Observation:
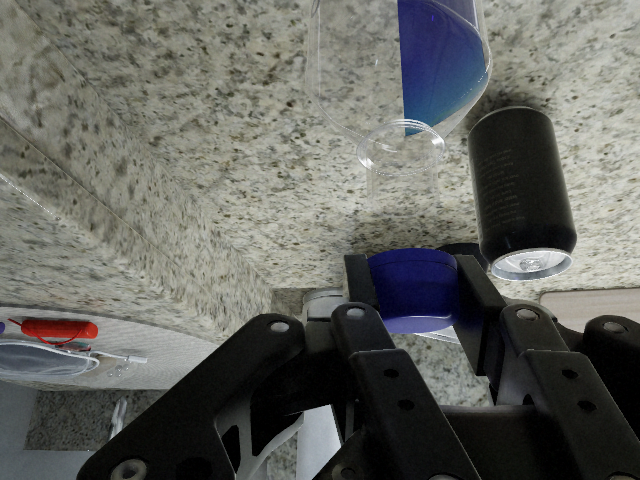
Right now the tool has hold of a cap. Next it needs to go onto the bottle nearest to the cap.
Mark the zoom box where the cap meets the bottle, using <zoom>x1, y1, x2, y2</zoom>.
<zoom>280, 120, 540, 380</zoom>
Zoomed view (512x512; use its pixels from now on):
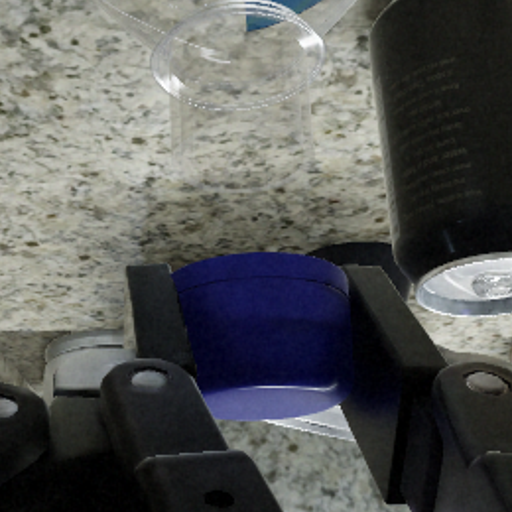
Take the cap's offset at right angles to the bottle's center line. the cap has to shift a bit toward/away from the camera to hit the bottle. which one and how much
away, 3.9 mm
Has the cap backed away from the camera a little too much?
No
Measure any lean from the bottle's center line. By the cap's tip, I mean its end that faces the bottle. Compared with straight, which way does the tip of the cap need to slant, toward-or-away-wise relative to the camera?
Away from the camera
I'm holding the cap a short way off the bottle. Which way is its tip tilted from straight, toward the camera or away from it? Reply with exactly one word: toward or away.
toward
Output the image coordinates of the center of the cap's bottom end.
(252, 284)
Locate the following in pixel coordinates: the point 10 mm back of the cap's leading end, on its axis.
(256, 343)
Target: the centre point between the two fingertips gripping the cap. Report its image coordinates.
(245, 316)
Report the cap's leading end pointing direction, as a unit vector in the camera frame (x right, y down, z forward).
[0.01, -0.92, 0.38]
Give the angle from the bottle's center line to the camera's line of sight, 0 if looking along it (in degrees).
60°
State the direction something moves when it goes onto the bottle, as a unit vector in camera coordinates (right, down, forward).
[0.02, -0.90, 0.43]
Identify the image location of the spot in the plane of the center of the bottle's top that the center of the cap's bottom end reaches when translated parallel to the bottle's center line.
(245, 148)
